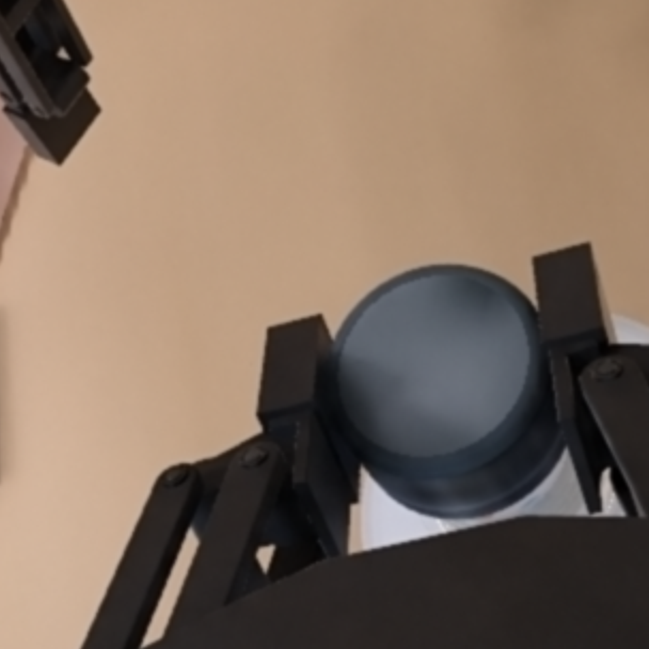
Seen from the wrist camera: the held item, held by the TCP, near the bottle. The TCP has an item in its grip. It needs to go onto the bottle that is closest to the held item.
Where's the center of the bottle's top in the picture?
[487, 441]

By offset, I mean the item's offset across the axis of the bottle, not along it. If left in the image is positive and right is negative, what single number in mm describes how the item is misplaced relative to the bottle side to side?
+1.2 mm

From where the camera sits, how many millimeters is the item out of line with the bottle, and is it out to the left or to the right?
1.2 mm, to the left

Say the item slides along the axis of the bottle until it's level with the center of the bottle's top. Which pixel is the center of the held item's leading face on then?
[478, 428]

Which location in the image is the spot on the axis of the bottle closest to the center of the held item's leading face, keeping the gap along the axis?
[473, 428]

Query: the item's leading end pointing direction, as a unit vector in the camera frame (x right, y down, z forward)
[0.31, 0.35, 0.88]

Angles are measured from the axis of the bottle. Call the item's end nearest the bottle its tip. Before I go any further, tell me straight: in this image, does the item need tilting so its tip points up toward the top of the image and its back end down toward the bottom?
Yes

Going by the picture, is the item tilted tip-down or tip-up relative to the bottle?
tip-down

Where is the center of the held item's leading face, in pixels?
[464, 415]

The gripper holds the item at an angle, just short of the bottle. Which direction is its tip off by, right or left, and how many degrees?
Left, 2.5 degrees

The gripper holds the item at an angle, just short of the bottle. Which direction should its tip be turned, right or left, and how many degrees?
Right, 2.5 degrees

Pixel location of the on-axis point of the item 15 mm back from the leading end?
[437, 372]

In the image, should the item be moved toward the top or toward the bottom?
Bottom

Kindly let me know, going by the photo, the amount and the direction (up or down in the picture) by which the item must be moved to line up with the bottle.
Down, 2.1 mm

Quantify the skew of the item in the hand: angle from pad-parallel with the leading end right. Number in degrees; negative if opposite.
+0.5

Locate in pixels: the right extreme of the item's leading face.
[575, 405]

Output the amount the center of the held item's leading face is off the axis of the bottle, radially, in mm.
2.4 mm
